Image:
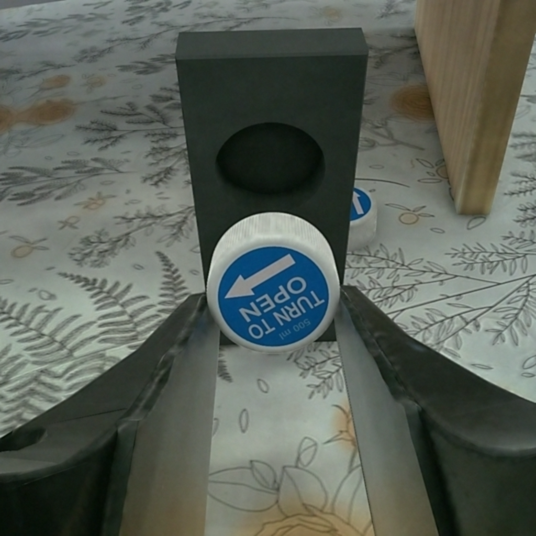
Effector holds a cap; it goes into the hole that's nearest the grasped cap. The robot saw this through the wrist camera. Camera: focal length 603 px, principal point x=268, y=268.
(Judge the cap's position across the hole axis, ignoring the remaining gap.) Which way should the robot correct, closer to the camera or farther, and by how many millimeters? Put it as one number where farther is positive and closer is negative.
-2.8 mm
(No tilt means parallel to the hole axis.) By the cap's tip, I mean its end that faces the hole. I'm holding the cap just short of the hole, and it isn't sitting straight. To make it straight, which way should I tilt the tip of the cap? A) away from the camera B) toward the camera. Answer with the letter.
B
